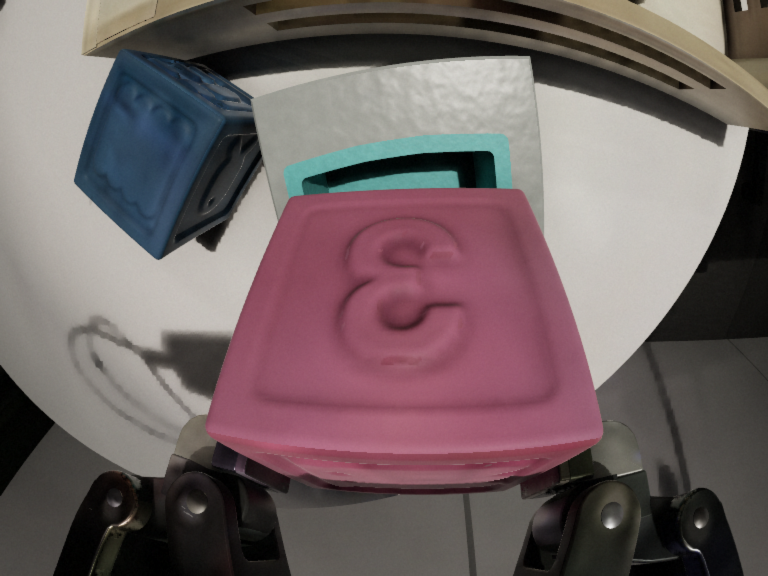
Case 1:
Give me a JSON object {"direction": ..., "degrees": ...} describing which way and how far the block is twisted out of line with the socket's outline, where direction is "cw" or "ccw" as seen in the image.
{"direction": "cw", "degrees": 6}
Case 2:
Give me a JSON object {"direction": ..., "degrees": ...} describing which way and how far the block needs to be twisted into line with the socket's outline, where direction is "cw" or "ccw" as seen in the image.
{"direction": "ccw", "degrees": 6}
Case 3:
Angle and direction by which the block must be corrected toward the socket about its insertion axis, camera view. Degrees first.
6° counterclockwise
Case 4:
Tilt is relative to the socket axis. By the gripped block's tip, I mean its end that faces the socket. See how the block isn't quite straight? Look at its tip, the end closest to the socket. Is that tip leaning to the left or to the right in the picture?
Right
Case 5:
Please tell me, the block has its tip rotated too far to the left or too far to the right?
Too far to the right.
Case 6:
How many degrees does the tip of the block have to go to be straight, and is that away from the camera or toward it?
23°, away from the camera
